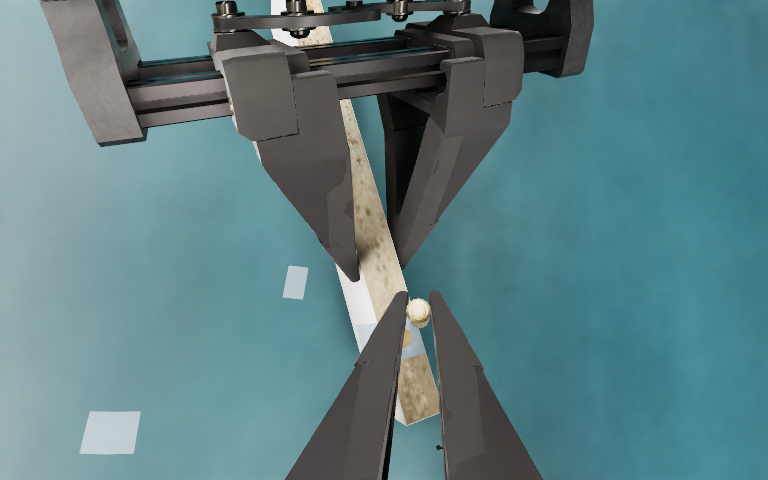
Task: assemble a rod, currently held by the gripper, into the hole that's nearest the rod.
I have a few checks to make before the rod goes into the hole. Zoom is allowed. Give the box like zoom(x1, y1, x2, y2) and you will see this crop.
zoom(350, 260, 480, 390)
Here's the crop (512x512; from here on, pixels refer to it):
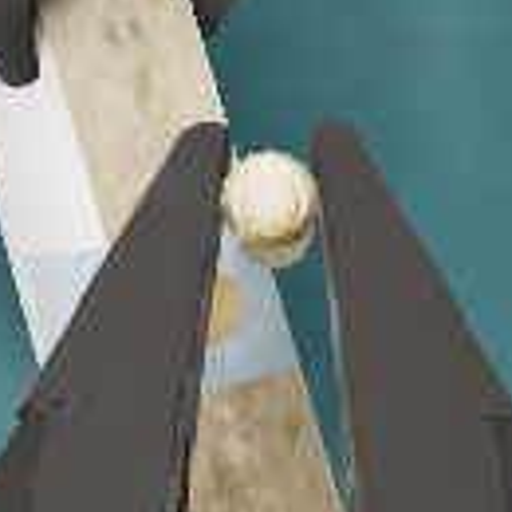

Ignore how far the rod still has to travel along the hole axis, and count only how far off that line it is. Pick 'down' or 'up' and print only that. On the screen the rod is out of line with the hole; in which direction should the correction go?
down

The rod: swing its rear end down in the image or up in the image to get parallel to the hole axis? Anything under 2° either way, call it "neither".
down

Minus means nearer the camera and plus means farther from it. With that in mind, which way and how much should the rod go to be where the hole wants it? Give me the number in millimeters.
-3.4 mm

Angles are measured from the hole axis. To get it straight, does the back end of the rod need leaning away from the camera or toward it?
Away from the camera

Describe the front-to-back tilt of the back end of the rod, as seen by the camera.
Leaning toward the camera
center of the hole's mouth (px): (203,305)
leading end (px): (272,226)
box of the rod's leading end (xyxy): [230, 185, 314, 269]
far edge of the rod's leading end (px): (313,219)
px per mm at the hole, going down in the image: 10.0
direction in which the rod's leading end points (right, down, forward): [0.09, 0.27, 0.96]
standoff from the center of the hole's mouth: 15.0 mm
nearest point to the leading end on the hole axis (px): (249,302)
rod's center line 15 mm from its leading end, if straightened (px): (328,215)
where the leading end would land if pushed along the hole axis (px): (225,236)
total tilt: 19°
